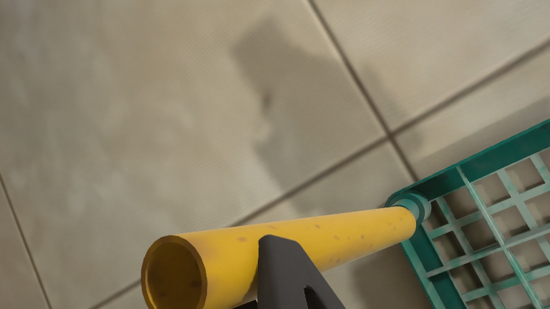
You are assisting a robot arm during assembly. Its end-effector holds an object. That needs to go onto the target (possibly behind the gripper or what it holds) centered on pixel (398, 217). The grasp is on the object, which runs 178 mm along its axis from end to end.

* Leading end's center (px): (398, 223)
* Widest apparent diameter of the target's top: 28 px
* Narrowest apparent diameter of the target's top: 25 px
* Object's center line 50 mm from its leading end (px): (369, 231)
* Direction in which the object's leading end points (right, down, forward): [0.52, 0.07, 0.85]
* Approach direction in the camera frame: [0.46, -0.04, 0.89]
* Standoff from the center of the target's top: 9.4 mm
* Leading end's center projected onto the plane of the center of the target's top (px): (401, 220)
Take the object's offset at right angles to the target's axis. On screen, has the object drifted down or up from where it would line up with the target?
Down
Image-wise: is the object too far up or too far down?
Too far down
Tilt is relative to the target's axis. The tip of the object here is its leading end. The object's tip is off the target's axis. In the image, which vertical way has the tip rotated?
Down
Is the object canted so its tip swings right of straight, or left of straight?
Right
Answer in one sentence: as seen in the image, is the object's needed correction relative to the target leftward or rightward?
Its needed correction is leftward.
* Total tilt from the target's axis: 8°
